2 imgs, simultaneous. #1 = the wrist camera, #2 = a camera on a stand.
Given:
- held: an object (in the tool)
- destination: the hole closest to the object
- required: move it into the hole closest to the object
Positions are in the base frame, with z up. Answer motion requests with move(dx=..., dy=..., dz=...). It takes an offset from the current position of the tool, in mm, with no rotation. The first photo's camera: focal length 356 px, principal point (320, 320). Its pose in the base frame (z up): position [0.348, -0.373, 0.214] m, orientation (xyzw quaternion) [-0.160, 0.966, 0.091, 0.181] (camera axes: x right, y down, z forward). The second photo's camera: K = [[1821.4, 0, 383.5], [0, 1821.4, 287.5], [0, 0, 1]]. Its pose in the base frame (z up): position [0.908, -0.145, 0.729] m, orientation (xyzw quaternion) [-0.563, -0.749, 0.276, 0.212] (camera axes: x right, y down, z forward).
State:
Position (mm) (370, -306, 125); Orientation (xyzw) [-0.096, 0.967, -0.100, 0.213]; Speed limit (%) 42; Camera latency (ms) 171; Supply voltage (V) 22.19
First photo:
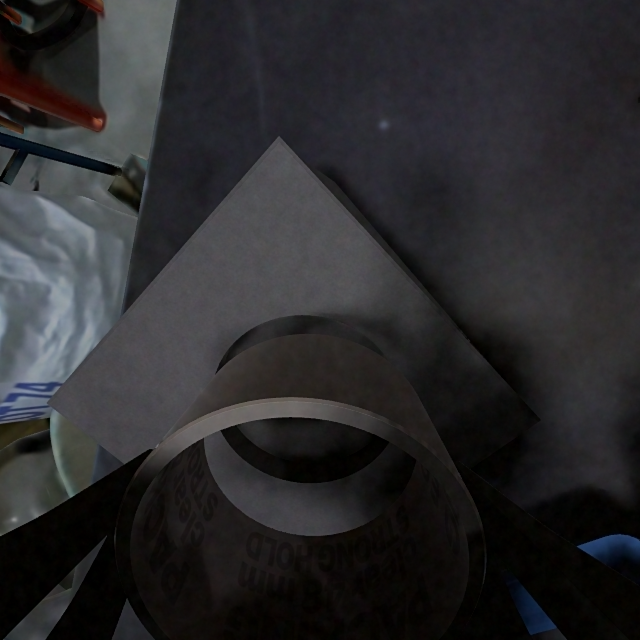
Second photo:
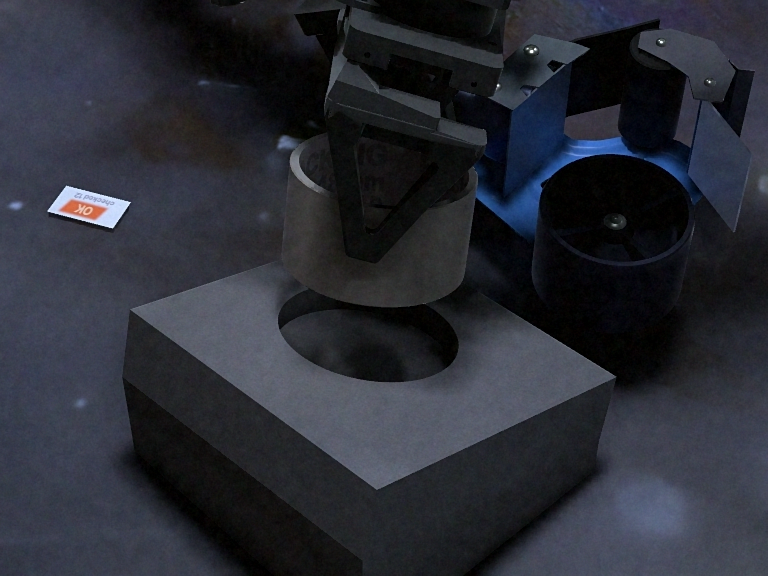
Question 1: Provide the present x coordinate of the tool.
370
